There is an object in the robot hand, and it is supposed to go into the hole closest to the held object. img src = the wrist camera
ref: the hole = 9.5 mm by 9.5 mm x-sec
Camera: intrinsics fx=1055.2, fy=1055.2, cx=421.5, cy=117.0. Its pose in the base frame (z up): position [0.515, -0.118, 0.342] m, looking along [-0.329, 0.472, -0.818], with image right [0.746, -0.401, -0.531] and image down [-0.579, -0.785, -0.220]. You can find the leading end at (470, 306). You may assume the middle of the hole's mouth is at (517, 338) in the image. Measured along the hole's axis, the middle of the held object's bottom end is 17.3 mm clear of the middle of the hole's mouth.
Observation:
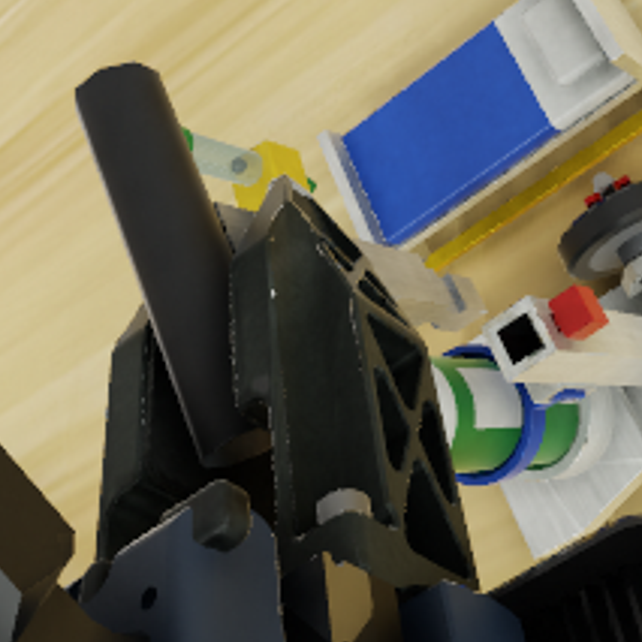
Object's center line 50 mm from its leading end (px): (359, 285)
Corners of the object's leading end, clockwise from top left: (450, 300), (475, 284), (490, 312), (464, 328)
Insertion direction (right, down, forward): [0.53, 0.22, 0.82]
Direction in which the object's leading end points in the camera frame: [0.45, 0.23, 0.86]
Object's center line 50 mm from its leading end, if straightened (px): (339, 286)
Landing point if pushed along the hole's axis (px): (505, 311)
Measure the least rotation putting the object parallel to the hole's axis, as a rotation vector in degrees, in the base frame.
[-2, -5, 0]
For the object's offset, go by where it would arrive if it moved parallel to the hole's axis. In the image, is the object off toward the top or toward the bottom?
Top
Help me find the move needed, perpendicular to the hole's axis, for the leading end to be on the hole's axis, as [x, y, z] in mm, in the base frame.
[-0.5, -7.0, 0.0]
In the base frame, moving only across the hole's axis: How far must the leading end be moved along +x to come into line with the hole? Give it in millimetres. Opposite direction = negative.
-0.5
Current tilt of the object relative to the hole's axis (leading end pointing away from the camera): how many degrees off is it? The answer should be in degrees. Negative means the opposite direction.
5
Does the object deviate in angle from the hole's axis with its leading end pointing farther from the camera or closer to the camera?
Farther
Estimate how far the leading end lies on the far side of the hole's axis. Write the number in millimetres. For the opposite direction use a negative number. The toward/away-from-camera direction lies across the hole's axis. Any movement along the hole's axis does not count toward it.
3.8
